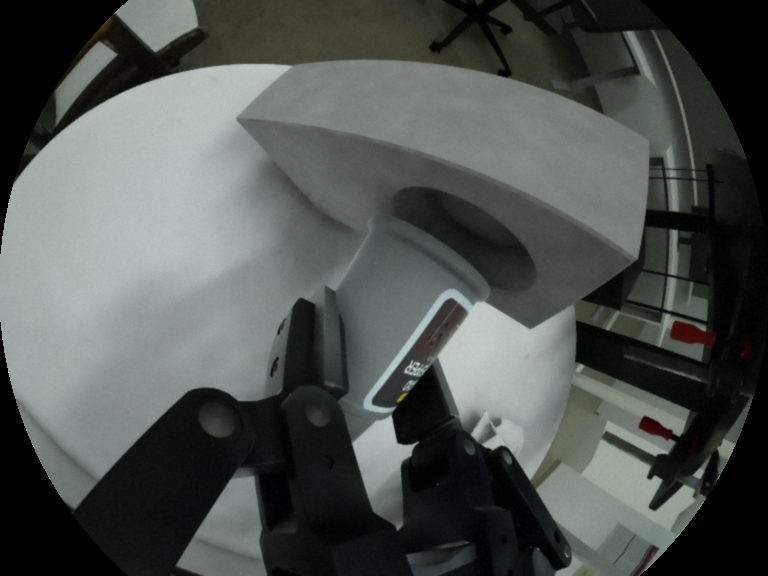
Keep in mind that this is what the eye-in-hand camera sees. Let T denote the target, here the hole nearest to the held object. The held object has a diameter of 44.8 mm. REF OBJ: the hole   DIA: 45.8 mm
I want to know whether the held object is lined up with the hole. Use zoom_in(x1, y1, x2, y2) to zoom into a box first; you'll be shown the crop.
zoom_in(320, 150, 630, 460)
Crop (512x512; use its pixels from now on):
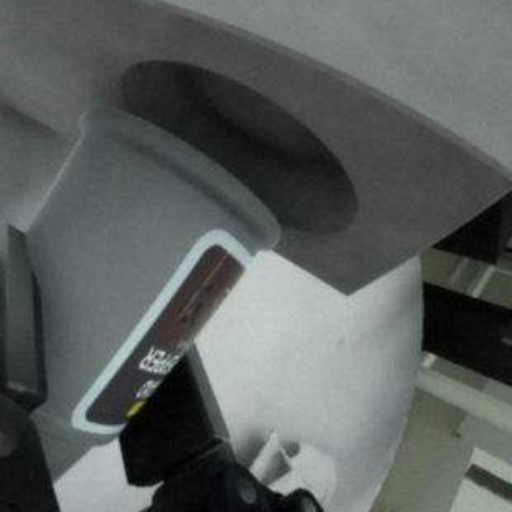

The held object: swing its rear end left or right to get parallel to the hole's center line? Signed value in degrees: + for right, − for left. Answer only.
1

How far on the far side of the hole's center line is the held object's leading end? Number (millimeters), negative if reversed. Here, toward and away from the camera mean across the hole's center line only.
12.7

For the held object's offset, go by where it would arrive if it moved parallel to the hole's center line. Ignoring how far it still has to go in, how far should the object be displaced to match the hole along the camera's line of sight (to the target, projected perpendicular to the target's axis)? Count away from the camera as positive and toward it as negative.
-12.7 mm

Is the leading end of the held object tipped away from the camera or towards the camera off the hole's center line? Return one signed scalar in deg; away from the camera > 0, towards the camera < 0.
-6

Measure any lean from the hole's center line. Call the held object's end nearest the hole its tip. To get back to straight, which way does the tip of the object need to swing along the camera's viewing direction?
Away from the camera

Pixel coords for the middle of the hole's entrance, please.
(233, 157)

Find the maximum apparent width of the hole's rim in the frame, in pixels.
274

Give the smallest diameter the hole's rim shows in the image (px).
107

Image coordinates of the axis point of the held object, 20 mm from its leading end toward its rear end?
(126, 257)

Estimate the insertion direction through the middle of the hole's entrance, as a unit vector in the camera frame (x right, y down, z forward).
[0.56, -0.82, 0.09]

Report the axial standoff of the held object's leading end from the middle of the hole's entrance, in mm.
3.2

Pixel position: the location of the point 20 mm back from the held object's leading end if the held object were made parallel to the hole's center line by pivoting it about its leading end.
(127, 257)

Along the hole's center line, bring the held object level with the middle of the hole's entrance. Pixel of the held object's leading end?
(192, 159)

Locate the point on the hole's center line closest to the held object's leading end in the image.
(223, 172)
